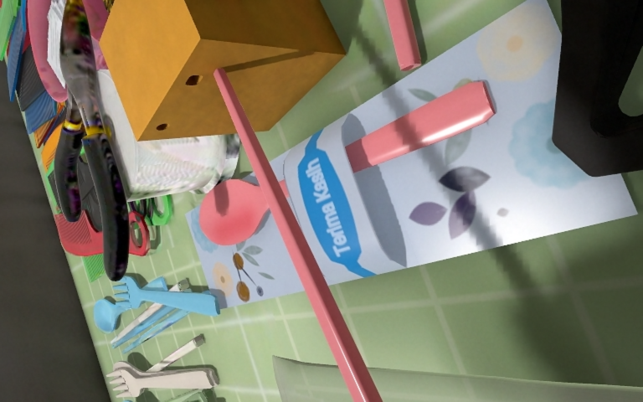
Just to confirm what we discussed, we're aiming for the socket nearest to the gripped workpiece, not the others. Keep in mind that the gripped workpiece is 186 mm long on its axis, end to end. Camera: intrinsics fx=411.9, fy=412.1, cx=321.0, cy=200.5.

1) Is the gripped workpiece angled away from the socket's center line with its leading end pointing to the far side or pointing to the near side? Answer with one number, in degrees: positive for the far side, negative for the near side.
+5.9
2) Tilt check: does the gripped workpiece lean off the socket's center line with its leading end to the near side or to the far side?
far side
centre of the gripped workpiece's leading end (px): [218, 71]
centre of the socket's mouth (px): [194, 80]
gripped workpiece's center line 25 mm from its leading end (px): [249, 138]
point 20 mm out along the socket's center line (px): [218, 136]
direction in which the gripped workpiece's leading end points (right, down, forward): [-0.42, -0.87, 0.26]
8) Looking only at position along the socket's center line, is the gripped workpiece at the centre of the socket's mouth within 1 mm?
yes
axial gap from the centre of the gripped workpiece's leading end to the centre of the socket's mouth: 0 mm
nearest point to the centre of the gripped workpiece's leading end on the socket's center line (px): [194, 81]
